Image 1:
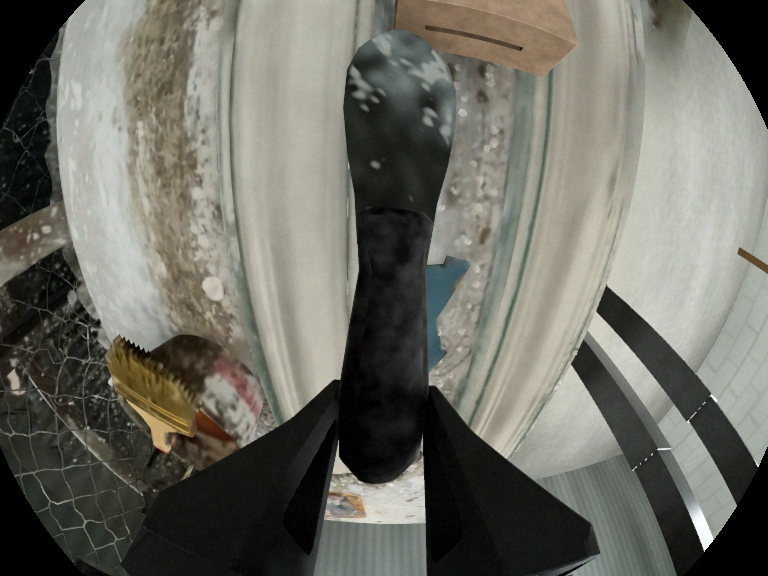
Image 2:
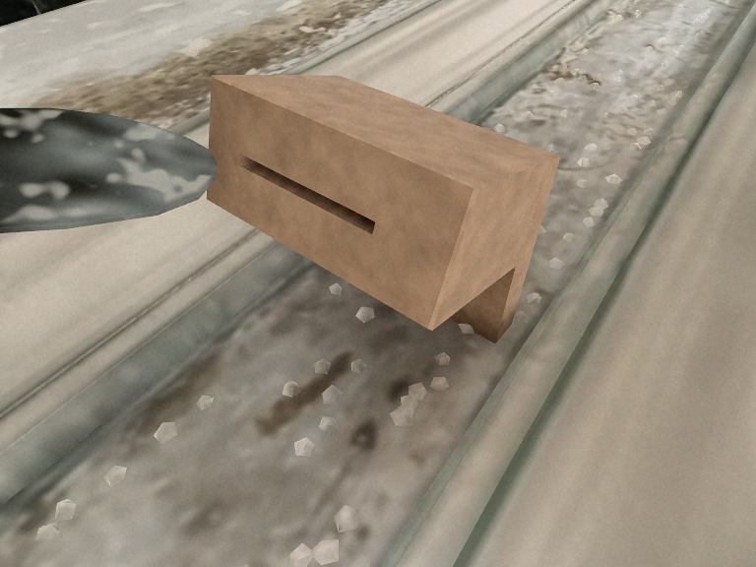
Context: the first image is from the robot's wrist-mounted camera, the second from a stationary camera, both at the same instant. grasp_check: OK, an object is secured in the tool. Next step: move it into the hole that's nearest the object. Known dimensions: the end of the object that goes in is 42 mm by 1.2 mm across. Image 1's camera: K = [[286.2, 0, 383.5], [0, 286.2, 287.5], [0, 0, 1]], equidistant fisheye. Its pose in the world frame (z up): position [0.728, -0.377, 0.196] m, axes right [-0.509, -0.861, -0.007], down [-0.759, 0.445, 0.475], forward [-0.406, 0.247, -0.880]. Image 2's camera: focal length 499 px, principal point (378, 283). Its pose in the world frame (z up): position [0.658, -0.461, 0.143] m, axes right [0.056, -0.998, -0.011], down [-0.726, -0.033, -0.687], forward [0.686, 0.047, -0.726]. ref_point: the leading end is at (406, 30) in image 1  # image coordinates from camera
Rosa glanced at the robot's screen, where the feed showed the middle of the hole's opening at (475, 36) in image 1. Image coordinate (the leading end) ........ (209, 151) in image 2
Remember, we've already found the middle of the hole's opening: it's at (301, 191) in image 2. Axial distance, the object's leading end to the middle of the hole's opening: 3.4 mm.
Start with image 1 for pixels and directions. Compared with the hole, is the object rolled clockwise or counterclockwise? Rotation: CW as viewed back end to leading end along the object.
Clockwise
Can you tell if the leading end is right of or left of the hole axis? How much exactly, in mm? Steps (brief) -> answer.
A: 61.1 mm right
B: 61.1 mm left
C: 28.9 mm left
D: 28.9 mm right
Leading end at (406, 30), hole at (475, 36)
Gap along the axis ≈ 3.4 mm
Pushed straight in, it lands at (406, 25)
Its miss has a component of 69.1 px left
Scale that way ≈ 2.39 px/mm
Offset = 69.1 / 2.39 = 28.9 mm
=> C
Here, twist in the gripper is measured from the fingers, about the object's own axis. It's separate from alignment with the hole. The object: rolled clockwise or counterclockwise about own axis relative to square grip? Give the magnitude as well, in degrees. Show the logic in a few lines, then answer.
Across its leading end, its midline runs from (395, 28) to (416, 33)
Square in the fingers, that would run from (395, 30) to (417, 31)
So it's rolled about 15° clockwise
=> Clockwise, 15°
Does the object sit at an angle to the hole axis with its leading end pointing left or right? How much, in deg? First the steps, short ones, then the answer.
Leading end at (406, 30)
50 mm back along its center line: (400, 127)
If it were straight, that would be at (400, 131)
The difference has a component of 1.1 px right
At about 2.85 px/mm, that's 1.1 / 2.85 = 0.4 mm
Its back end leans asin(0.4 / 50) = 0° that way
=> 0°
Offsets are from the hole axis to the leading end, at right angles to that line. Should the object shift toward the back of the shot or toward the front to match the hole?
Toward the back
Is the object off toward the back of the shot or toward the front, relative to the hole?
Toward the front
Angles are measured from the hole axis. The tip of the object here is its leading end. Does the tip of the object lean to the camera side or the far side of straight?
It leans to the far side, by 3°.
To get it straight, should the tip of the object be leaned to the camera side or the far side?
Lean it 3° to the camera side.
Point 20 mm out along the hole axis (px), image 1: (478, 70)
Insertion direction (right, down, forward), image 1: [0.06, -0.99, -0.15]
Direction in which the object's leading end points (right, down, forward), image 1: [0.07, -0.99, -0.09]
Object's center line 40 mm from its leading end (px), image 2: (38, 162)
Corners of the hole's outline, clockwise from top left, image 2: (239, 153), (375, 221), (372, 234), (238, 165)
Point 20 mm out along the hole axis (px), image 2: (234, 207)
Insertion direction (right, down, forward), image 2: [0.58, -0.31, 0.75]
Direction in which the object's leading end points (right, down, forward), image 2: [0.57, -0.26, 0.78]
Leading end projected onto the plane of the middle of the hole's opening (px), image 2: (219, 150)
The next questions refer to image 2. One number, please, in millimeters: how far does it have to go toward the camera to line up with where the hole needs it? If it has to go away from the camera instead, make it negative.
+26.3 mm
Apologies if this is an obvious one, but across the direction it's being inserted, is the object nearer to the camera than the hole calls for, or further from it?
further
